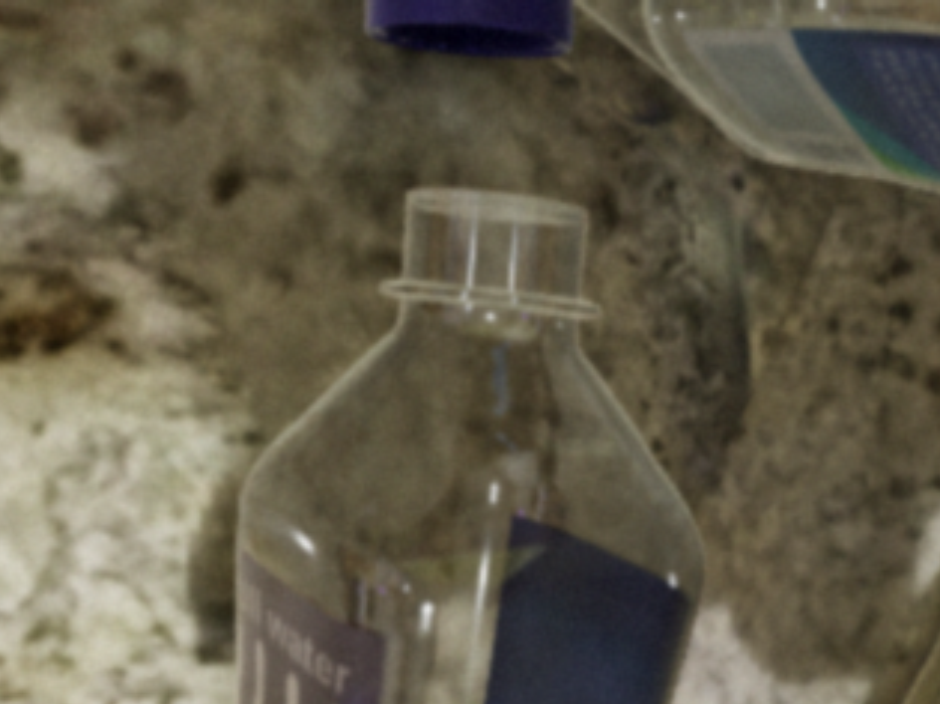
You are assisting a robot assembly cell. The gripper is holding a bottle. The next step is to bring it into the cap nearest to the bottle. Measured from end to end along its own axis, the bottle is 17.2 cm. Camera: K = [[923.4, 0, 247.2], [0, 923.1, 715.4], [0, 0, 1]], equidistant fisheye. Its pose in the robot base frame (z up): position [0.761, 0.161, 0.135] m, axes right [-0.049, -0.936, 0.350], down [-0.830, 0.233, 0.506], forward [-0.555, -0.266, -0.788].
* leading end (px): (497, 201)
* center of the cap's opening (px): (469, 40)
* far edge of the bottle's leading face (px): (495, 209)
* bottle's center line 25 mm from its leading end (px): (484, 371)
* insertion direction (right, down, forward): [0.01, -0.84, -0.54]
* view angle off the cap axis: 80.3°
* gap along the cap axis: 25.8 mm
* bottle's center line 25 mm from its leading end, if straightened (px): (484, 369)
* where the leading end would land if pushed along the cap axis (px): (505, 27)
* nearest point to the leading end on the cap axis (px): (461, 197)
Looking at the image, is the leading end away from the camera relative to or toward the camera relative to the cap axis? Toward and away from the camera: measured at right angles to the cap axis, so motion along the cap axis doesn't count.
toward
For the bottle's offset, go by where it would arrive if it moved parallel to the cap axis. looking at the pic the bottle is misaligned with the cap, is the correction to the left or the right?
to the left
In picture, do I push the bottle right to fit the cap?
No
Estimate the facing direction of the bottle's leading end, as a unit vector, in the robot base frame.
[0.99, -0.12, -0.08]
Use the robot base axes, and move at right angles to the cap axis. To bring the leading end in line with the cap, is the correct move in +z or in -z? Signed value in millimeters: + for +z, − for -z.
-14.4
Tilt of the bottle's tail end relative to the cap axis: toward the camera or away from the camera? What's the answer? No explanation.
toward
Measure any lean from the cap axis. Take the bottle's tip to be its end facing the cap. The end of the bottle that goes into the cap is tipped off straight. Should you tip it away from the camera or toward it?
toward
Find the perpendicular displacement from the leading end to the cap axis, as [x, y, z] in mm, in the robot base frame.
[-0.1, -3.4, -14.4]
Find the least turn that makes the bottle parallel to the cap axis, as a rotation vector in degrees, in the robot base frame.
[0, -5, 3]
